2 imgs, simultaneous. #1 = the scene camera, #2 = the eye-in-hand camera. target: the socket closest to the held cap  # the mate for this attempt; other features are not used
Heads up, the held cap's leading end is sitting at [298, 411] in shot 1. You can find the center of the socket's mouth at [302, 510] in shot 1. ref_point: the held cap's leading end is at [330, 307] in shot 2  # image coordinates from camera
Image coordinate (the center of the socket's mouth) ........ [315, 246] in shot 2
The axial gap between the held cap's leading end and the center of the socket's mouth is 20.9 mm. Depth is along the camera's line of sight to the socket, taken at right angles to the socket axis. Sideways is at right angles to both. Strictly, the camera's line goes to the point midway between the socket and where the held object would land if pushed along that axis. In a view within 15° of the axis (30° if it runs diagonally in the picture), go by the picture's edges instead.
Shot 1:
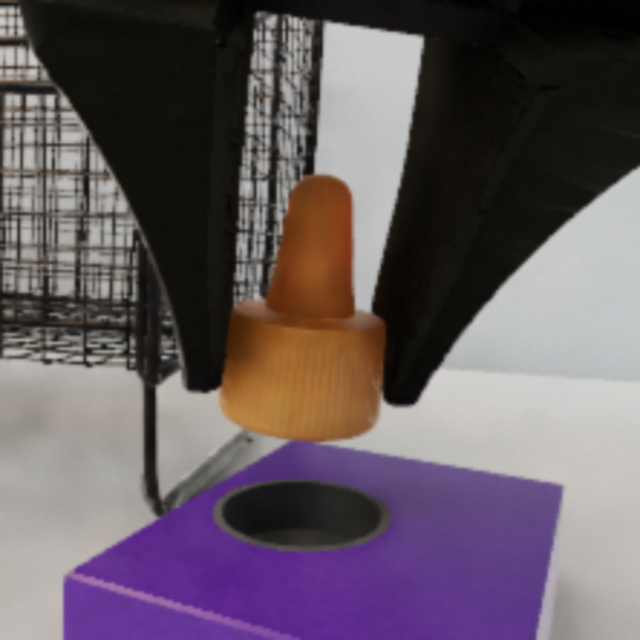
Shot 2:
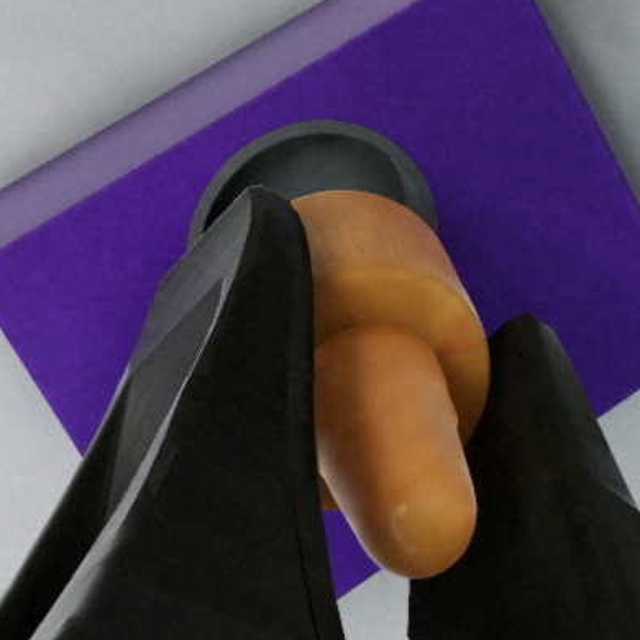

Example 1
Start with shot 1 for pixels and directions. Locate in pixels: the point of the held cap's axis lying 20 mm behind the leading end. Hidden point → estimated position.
[309, 311]

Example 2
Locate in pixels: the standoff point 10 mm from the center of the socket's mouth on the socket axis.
[304, 462]

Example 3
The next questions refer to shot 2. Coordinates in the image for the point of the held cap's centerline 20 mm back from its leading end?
[366, 394]

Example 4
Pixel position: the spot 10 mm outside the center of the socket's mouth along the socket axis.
[330, 271]

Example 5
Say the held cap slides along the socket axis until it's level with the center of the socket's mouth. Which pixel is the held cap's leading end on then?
[299, 250]

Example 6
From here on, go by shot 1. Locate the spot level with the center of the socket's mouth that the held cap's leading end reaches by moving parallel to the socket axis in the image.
[294, 513]

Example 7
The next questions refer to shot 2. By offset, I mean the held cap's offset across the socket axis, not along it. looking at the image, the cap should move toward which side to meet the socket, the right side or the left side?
the right side

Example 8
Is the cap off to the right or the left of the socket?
It's off to the left.

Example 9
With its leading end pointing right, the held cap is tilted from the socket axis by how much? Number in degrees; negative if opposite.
3

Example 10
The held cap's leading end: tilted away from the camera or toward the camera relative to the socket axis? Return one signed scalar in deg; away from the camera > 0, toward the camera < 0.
-5

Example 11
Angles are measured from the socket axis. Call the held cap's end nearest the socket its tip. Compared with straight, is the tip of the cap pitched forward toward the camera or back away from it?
The tip is pitched forward toward the camera.

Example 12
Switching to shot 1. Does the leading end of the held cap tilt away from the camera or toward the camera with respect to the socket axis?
Away

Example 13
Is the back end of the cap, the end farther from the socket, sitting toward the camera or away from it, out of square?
Toward the camera
